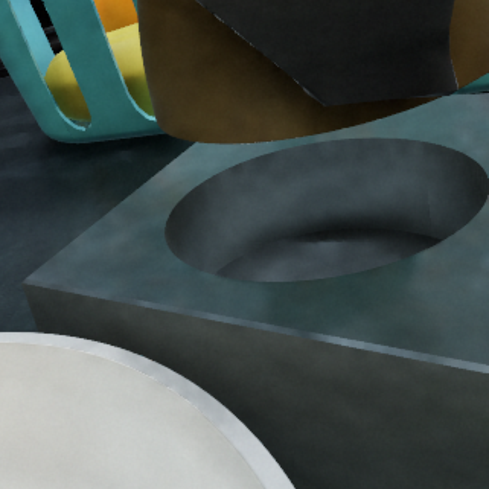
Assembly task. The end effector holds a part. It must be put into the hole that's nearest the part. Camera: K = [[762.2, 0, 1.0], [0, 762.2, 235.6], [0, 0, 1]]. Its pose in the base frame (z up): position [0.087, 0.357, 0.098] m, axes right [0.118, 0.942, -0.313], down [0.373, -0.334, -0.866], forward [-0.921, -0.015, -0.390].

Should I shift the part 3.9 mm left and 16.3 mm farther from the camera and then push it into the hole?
Yes. It's already straight, so go ahead.
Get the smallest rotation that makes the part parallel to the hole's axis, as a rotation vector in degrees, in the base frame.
[0, 1, 0]
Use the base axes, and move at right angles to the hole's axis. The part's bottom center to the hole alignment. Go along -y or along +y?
+y
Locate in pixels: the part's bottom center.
(321, 80)
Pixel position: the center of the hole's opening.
(313, 201)
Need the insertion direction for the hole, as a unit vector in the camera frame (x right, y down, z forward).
[0.31, 0.87, 0.39]
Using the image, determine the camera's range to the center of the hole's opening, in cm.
14.3 cm
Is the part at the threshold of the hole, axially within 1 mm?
no
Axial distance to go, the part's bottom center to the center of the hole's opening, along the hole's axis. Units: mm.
26.5 mm
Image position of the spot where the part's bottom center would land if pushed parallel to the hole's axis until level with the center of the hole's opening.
(347, 243)
